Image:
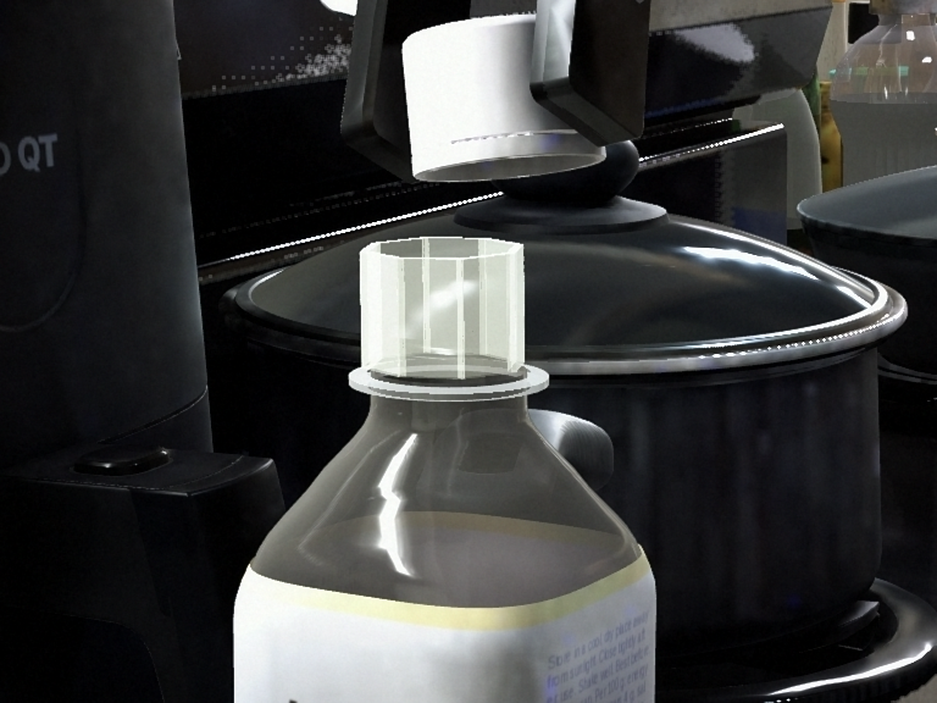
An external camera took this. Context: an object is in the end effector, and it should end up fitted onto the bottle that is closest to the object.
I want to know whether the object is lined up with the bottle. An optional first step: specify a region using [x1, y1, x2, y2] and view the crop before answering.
[320, 0, 820, 500]
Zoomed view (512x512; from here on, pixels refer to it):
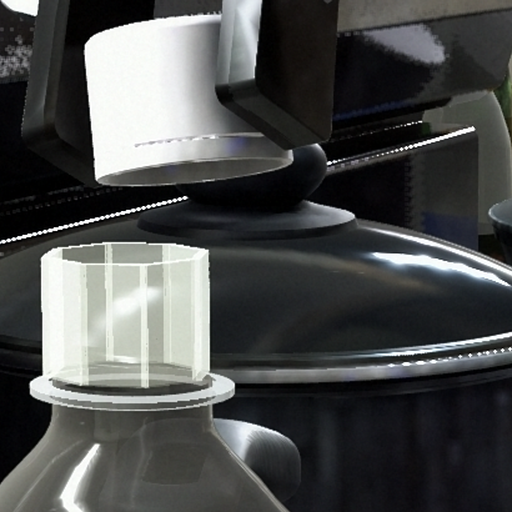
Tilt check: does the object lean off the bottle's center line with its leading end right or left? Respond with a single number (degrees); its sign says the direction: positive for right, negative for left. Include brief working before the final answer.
Leading end at (195, 174)
20 mm back along its center line: (180, 47)
If it were straight, that would be at (193, 45)
The difference has a component of 12.3 px left
At about 6.43 px/mm, that's 12.3 / 6.43 = 1.9 mm
Its tail end leans asin(1.9 / 20) = 5° that way, so its leading end points right
=> 5
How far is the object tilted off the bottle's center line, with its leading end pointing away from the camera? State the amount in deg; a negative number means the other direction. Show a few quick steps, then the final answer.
If it were straight, the object would be seen about 84° from end-on
It's seen about 95° from end-on
Its tail end leans 95 - 84 = 11° away from the camera, so its leading end points towards the camera
=> -11
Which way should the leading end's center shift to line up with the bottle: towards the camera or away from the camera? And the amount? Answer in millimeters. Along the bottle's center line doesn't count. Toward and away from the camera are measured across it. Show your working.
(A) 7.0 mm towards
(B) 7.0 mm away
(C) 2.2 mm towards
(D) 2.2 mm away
Leading end at (195, 174), bottle at (124, 252)
Gap along the axis ≈ 11.2 mm
Pushed straight on, it lands at (196, 245)
Its miss has a component of 5.8 px away from the camera
Scale that way ≈ 0.83 px/mm
Offset = 5.8 / 0.83 = 7.0 mm
=> A
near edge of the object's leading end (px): (194, 164)
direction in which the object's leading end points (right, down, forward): [0.11, 0.99, -0.03]
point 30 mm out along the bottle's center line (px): (121, 57)
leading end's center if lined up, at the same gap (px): (123, 180)
